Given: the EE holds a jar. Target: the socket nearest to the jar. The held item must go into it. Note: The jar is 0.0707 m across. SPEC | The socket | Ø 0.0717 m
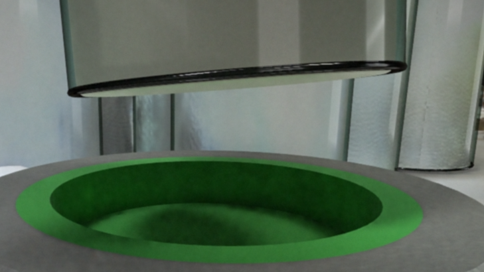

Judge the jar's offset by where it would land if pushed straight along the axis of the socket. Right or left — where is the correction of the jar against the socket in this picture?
Left
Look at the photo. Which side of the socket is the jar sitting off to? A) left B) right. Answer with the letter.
B
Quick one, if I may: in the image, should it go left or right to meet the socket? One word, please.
left
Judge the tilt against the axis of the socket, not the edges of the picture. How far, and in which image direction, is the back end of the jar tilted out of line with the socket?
4° to the left
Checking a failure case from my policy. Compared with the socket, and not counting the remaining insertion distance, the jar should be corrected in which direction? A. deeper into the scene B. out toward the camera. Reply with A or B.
B
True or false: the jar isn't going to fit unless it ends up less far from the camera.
True
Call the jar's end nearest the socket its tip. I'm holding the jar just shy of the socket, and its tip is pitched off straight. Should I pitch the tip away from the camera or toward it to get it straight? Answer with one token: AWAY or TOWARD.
AWAY
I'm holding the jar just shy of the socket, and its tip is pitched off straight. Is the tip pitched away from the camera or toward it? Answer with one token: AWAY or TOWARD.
TOWARD
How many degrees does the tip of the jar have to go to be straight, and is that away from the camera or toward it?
4°, away from the camera
